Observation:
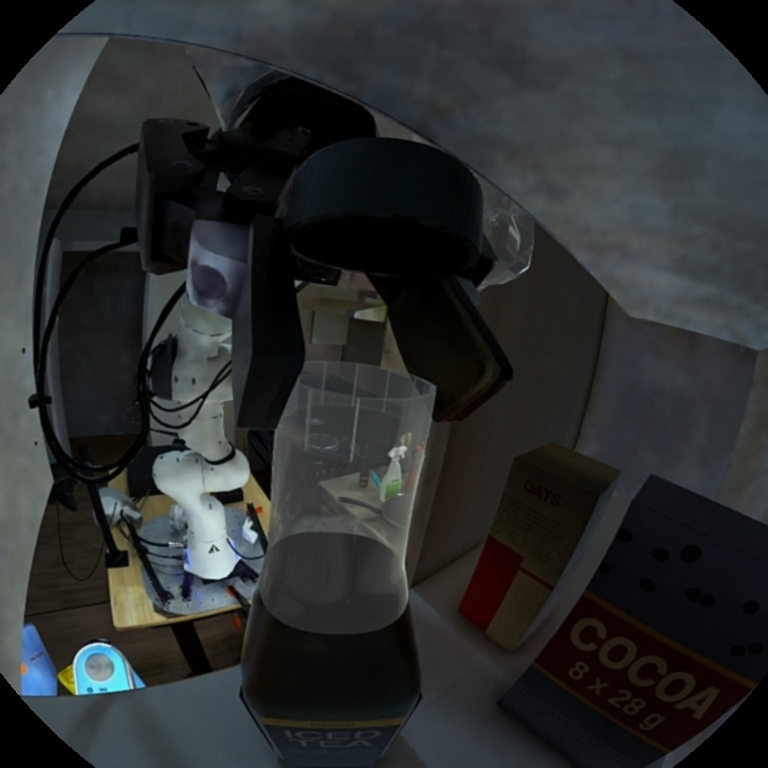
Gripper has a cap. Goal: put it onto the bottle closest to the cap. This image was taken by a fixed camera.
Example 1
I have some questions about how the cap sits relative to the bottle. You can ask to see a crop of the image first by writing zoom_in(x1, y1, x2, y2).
zoom_in(160, 150, 470, 460)
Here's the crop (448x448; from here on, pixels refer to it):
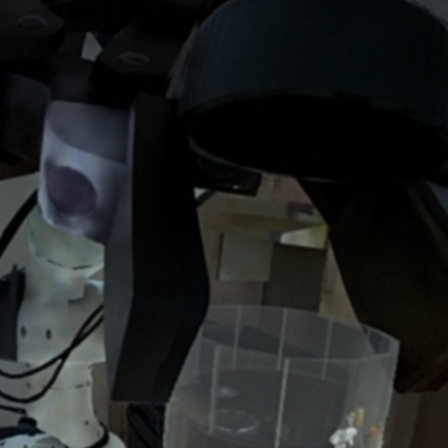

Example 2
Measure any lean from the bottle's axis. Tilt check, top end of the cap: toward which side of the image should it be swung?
Right

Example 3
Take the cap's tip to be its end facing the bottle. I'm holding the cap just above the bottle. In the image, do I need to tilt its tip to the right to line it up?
No

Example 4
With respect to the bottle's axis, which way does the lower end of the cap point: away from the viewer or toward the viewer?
toward

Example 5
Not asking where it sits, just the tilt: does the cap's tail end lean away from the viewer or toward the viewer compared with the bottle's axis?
away

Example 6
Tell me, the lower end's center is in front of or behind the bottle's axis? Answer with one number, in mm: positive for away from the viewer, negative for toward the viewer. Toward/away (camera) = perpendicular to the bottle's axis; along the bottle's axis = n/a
-2.1
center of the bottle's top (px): x=285, y=327
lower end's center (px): x=317, y=148
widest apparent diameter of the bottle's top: 228 px
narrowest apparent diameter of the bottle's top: 51 px
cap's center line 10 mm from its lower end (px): x=324, y=86
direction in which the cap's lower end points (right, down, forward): [-0.10, 0.99, 0.09]
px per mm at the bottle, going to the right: 6.6
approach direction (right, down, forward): [-0.14, 0.96, 0.23]
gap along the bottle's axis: 26.9 mm
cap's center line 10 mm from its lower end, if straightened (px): x=327, y=83
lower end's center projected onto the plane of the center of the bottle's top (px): x=292, y=330
